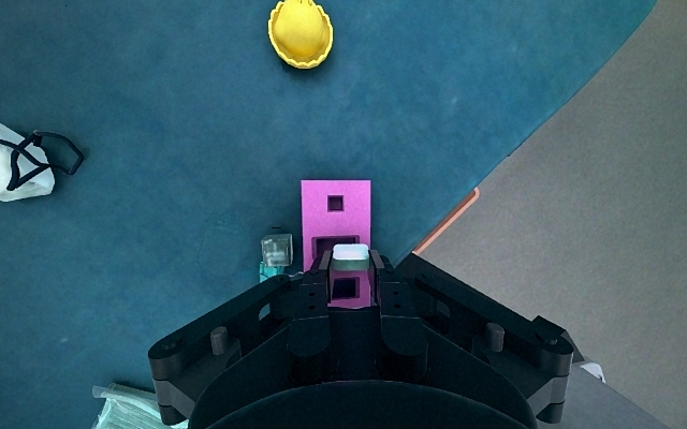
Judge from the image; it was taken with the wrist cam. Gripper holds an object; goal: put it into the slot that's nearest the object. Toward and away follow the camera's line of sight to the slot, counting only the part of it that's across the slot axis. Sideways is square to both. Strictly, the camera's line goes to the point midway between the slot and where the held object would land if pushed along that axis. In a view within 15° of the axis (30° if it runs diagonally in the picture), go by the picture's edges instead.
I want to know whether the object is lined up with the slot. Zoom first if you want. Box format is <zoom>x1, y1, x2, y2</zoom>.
<zoom>310, 210, 420, 320</zoom>
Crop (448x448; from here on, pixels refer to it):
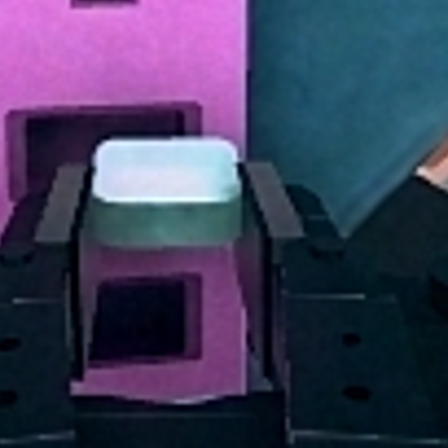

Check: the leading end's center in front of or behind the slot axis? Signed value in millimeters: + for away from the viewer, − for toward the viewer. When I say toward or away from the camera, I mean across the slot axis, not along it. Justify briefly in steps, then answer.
Leading end at [165, 161], slot at [106, 151]
Gap along the axis ≈ 7.7 mm
Pushed straight in, it lands at [158, 151]
Its miss has a component of 25.9 px away from the viewer
Scale that way ≈ 4.76 px/mm
Offset = 25.9 / 4.76 = 5.4 mm
So: 5.4

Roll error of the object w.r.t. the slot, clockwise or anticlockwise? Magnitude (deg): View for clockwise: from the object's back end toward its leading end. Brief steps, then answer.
Across its leading end, its midline runs from [99, 161] to [231, 160]
Matched to the slot, that would run from [99, 159] to [231, 162]
So it's rolled about 2° anticlockwise
So: Anticlockwise, 2°

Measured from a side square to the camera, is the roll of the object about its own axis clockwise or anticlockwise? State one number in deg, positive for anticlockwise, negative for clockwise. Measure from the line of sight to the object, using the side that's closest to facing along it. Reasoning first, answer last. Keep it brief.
Across its leading end, its midline runs from [99, 161] to [231, 160]
Square to the camera, that would run from [99, 161] to [231, 160]
So it's rolled about 0°
So: 0

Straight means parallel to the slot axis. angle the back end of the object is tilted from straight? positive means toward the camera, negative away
-8°

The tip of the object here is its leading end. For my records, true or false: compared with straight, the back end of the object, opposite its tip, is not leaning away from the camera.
False

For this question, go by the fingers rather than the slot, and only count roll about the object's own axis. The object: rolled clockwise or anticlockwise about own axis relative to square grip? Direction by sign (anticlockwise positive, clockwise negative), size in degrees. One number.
0

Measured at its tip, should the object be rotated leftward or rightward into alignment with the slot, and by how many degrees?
Leftward, 15°
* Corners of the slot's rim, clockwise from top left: [24, 116], [185, 110], [186, 185], [25, 193]
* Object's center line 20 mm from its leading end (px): [166, 218]
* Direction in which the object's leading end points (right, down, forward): [0.03, -0.33, 0.94]
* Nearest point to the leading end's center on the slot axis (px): [110, 161]
